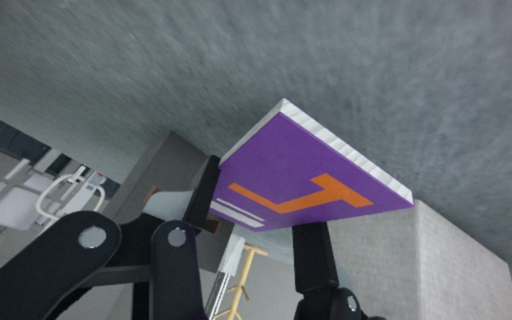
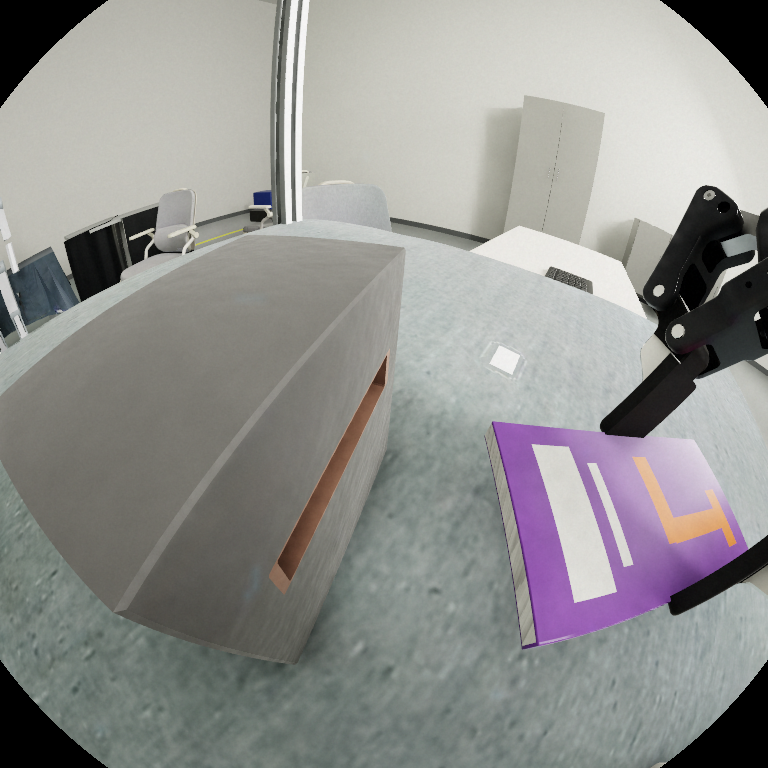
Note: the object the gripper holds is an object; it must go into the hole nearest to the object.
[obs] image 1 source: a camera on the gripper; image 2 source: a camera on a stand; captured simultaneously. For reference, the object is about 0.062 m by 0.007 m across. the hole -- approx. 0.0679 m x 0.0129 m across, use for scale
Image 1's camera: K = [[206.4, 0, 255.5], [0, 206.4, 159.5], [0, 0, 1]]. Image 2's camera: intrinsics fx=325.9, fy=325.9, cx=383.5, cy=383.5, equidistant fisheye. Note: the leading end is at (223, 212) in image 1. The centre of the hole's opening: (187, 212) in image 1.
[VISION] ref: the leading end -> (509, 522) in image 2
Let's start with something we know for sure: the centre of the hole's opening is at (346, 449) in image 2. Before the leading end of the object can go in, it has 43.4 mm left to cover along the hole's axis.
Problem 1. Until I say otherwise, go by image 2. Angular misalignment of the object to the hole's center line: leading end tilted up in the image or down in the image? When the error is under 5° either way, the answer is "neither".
down
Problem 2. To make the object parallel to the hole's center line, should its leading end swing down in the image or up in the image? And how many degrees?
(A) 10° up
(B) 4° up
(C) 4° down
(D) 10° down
A
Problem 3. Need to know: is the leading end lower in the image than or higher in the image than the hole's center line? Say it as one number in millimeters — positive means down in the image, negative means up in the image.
7.6
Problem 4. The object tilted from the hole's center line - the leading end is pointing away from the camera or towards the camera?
towards
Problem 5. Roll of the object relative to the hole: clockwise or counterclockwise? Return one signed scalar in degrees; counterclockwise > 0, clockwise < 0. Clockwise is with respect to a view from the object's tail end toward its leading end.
0
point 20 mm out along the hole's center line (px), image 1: (198, 214)
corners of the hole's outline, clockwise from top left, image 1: (156, 187), (219, 221), (214, 234), (147, 202)
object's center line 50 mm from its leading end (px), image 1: (257, 198)
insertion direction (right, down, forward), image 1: [-0.68, 0.13, 0.72]
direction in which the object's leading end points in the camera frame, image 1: [-0.51, 0.36, 0.78]
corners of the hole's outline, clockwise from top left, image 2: (387, 354), (384, 386), (290, 581), (276, 562)
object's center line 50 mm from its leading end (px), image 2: (640, 512)
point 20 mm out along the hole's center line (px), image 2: (425, 471)
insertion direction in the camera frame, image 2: [-0.95, -0.23, 0.19]
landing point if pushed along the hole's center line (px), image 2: (338, 478)
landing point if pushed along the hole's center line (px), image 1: (195, 210)
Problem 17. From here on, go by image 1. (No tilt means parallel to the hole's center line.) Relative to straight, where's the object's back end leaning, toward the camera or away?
It's leaning toward the camera.
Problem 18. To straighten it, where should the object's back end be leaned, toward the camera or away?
It should be leaned away from the camera.
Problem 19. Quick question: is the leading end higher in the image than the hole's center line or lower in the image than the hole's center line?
higher
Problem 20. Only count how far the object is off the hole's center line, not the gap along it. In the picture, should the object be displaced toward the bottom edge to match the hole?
Yes
